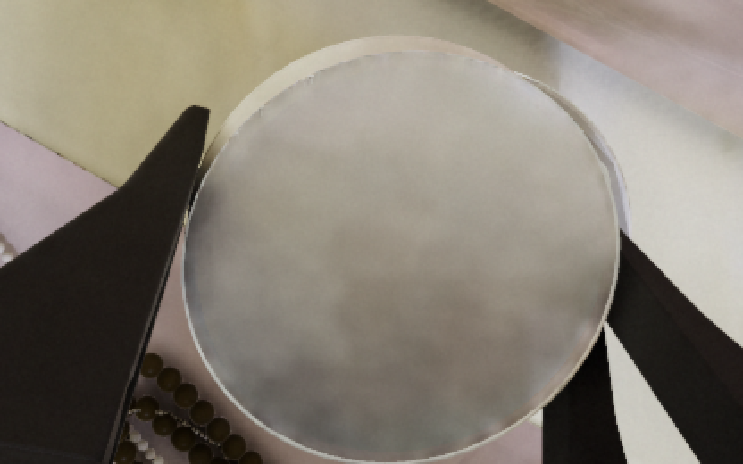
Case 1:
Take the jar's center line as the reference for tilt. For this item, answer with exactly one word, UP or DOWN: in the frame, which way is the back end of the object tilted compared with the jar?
DOWN

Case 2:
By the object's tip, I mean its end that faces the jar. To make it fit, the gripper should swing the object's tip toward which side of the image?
Right

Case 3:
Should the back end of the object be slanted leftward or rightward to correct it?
It should be slanted leftward.

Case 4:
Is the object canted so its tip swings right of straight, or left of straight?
Left

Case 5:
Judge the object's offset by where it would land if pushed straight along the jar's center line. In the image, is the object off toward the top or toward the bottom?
Top

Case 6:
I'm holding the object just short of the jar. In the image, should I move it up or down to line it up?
down

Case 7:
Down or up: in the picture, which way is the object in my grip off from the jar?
up

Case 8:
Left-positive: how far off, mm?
17 mm

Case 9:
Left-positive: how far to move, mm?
-17 mm

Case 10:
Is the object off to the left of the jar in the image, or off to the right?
It's off to the left.
